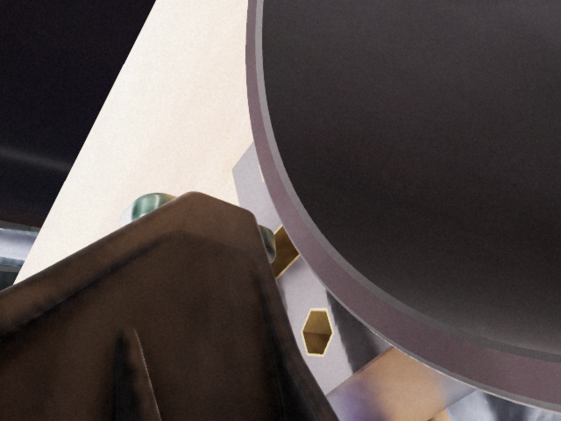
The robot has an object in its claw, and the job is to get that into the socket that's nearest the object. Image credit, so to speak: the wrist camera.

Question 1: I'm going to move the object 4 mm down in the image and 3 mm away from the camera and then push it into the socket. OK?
No. That move goes the wrong way. Tilt the object's back end 5.6 degrees down in the image, pivoting on its leading end. Roll it 8.8 degrees counterclockwise, as seen from its back end. Shift the object 4 mm up in the image and 3 mm away from the camera. Then slide it straight in.

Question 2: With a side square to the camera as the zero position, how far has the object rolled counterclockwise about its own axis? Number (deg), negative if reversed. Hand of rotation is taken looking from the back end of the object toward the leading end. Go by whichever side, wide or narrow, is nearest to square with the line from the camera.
34.2

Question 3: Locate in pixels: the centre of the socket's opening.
[291, 238]

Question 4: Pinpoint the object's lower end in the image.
[263, 258]

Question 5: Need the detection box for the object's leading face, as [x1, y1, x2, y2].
[245, 233, 283, 282]

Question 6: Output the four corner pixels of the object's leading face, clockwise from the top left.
[245, 258], [281, 233], [283, 257], [246, 282]

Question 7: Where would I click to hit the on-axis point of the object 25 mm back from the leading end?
[130, 218]

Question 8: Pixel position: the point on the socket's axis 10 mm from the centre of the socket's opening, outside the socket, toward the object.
[244, 228]

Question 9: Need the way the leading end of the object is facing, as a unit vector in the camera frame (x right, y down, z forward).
[0.78, 0.28, 0.55]

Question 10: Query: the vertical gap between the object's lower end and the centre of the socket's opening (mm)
7 mm

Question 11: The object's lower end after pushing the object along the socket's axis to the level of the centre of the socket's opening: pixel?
[296, 264]

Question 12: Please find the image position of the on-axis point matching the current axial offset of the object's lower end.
[259, 231]

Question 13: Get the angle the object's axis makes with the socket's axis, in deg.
5.9 degrees
